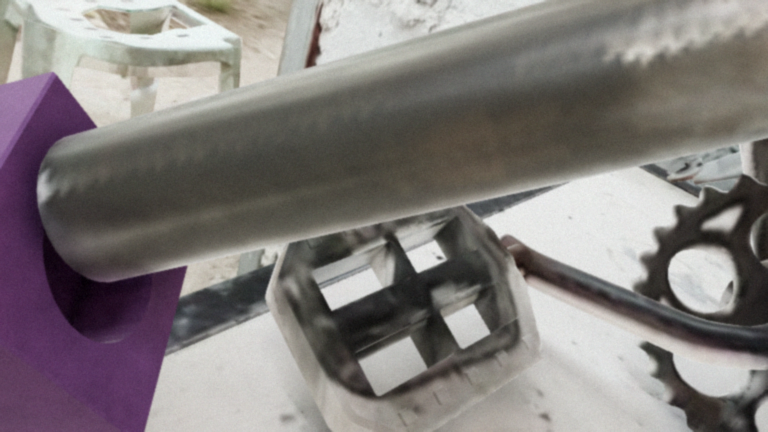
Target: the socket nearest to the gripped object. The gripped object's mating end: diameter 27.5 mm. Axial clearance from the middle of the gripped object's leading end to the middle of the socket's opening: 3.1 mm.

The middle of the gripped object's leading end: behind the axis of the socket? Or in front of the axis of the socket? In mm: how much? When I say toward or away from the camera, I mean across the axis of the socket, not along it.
In front, 4 mm
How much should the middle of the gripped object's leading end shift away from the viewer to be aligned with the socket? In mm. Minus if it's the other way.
4
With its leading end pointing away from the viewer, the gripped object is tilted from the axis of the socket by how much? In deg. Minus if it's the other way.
2
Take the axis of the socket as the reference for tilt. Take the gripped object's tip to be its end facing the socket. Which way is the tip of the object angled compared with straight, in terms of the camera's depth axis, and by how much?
Away from the camera, 2°
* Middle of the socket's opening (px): [104, 260]
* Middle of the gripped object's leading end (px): [94, 209]
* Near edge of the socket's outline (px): [45, 275]
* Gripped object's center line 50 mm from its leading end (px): [348, 145]
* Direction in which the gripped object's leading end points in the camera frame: [-0.95, 0.21, 0.22]
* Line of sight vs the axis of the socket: 55°
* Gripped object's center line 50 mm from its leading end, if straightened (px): [353, 155]
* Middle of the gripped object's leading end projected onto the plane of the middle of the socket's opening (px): [79, 212]
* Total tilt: 3°
